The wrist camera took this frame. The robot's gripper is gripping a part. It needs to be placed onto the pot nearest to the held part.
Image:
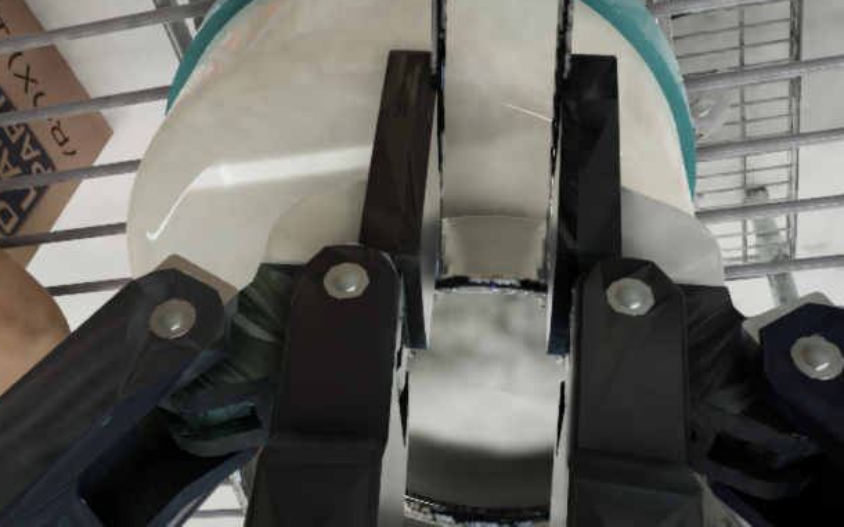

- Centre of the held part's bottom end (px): [489, 383]
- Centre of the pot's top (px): [398, 316]
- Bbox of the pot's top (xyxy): [136, 79, 674, 476]
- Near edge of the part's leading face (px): [517, 212]
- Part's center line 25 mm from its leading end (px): [485, 477]
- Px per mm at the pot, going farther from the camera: 3.5
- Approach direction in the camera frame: [0.12, -0.64, 0.75]
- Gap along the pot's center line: 3.6 mm
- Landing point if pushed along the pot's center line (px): [490, 370]

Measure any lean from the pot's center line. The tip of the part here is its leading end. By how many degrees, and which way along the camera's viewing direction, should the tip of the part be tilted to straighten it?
4° toward the camera

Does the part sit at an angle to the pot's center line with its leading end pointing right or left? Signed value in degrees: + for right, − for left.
-1

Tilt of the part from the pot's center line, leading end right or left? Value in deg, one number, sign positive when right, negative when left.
-1

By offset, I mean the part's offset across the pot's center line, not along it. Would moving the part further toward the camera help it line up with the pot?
Yes

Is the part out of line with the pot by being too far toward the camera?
No
